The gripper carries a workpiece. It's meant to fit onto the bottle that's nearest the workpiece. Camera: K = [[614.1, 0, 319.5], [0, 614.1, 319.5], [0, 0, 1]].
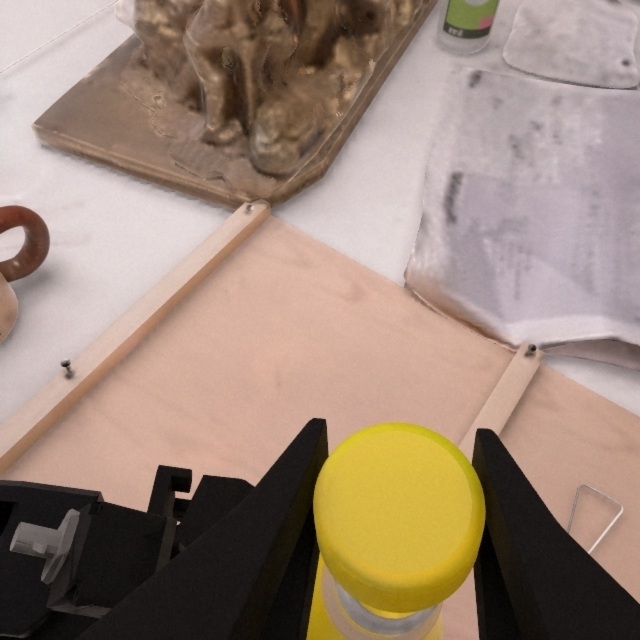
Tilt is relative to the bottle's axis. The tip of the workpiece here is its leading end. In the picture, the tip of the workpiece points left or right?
right
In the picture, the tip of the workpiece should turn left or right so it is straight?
left
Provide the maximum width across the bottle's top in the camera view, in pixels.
111 px
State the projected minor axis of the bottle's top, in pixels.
101 px
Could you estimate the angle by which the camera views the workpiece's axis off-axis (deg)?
15 degrees
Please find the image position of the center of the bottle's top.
(390, 569)
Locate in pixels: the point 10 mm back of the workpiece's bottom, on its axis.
(397, 511)
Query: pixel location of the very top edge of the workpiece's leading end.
(391, 451)
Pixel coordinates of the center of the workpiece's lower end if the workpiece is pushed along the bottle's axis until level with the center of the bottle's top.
(377, 567)
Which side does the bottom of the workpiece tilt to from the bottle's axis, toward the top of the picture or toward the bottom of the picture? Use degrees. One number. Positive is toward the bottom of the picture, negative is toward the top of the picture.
0
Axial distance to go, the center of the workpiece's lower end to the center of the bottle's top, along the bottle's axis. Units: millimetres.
Can't tell exactly when looking along the axis: roughly 23 to 41 mm. A side view would help.
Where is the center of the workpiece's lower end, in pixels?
(396, 526)
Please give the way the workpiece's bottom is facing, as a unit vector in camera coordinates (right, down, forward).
[0.09, 0.56, 0.83]
